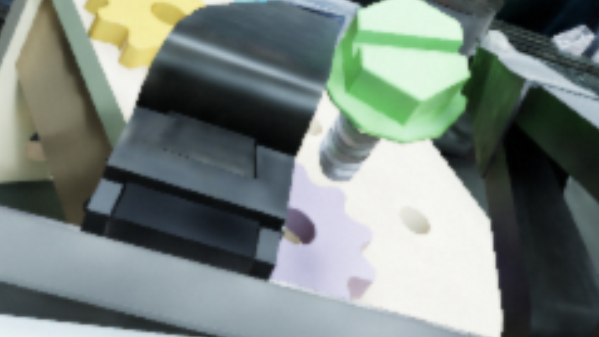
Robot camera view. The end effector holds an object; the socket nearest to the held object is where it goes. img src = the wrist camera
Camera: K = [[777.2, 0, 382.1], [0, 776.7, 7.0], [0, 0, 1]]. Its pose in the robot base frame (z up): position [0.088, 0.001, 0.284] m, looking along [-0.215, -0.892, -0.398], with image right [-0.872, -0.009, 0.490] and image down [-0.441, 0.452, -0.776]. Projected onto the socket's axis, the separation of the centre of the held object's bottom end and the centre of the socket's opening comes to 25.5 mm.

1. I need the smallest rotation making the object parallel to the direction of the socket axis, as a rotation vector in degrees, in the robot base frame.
[24, -8, 0]

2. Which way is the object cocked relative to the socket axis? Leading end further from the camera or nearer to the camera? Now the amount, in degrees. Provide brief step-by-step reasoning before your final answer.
If it were straight, the object would be seen about 55° from end-on
It's seen about 30° from end-on
Its top leans 55 - 30 = 25° nearer to the camera, so its leading end points further from the camera
Answer: further, 25°

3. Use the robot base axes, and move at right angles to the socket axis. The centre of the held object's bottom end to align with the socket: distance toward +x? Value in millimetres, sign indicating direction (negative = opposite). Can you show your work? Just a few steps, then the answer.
Move to the right ≈ -0.4 mm, along [-0.95, 0.30, 0.00]
Move further from the camera ≈ 0.4 mm, along [-0.30, -0.95, 0.00]
x: -0.4 × -0.95 + 0.4 × -0.3 = 0.3 mm
Answer: 0.3

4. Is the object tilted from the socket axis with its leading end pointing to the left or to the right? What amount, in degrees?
0°

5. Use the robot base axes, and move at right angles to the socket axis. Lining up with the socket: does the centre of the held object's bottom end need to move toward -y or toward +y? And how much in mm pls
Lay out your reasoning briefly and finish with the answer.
Move to the right ≈ -0.4 mm, along [-0.95, 0.30, 0.00]
Move further from the camera ≈ 0.4 mm, along [-0.30, -0.95, 0.00]
y: -0.4 × 0.3 + 0.4 × -0.95 = -0.5 mm
Answer: -y, 0.5 mm

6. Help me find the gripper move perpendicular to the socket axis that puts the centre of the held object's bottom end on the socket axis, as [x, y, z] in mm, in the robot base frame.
[0.2, -0.5, 0.0]
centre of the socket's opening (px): (295, 225)
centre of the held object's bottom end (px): (337, 163)
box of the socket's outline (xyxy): [273, 206, 315, 244]
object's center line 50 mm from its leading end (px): (401, 68)
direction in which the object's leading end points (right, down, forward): [-0.32, 0.57, 0.75]
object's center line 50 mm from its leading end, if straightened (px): (434, 20)
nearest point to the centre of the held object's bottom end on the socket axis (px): (337, 162)
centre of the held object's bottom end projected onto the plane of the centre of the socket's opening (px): (295, 226)
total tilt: 26°
